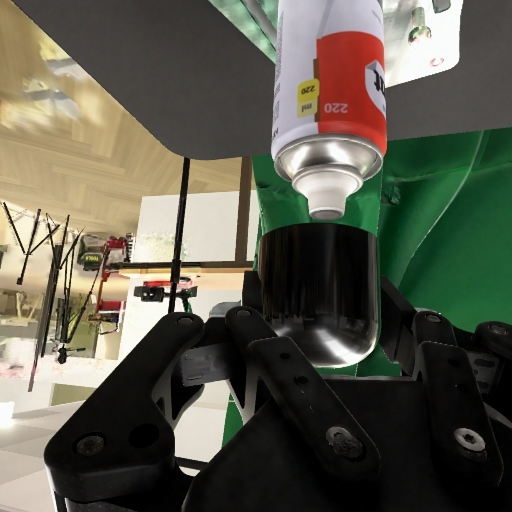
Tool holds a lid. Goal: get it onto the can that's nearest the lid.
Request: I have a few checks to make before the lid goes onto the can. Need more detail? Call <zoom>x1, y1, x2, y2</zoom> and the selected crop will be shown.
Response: <zoom>210, 160, 450, 400</zoom>
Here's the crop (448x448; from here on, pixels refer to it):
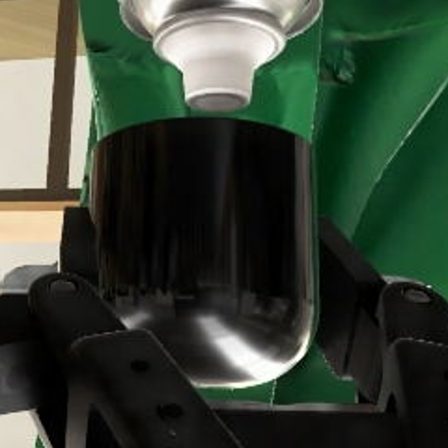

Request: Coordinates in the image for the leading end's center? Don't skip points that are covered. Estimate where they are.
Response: (200, 159)

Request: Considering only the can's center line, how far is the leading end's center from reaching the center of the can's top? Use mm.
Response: 13 mm

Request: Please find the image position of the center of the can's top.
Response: (217, 103)

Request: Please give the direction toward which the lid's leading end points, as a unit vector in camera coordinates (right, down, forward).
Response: [0.06, -0.95, 0.31]

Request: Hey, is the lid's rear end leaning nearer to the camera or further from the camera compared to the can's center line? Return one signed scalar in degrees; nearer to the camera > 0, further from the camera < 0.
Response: 5

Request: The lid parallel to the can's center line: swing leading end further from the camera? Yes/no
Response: no

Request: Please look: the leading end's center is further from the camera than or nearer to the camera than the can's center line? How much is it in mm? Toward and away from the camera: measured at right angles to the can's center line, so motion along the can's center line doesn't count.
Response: 3 mm further

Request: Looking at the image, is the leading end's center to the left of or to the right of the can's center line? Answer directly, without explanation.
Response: left

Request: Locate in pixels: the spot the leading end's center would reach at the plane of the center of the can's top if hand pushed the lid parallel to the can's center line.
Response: (201, 108)
